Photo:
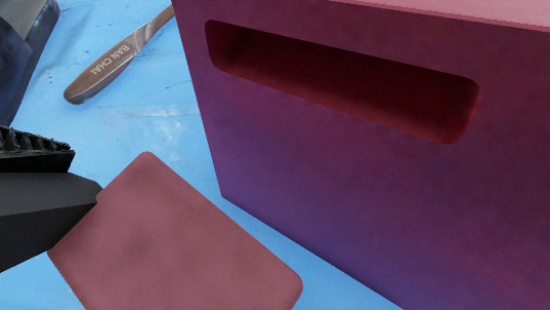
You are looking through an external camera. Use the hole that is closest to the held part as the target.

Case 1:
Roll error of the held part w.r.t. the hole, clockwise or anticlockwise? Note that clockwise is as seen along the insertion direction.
Clockwise

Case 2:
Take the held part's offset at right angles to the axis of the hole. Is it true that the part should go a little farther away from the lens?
No

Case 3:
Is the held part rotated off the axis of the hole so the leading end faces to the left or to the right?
Right

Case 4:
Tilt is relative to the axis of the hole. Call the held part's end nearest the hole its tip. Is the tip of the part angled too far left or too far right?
Too far right

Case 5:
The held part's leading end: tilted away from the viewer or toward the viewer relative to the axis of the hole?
Toward

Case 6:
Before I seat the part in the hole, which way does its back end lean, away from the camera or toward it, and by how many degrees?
Away from the camera, by 4 degrees.
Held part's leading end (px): [215, 209]
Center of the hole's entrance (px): [308, 72]
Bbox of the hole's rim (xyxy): [201, 17, 490, 149]
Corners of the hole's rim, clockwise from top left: [201, 17], [490, 82], [456, 149], [211, 67]
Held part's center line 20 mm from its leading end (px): [163, 270]
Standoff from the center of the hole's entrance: 28.5 mm
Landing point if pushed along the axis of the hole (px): [269, 136]
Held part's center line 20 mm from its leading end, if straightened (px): [166, 274]
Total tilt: 5°
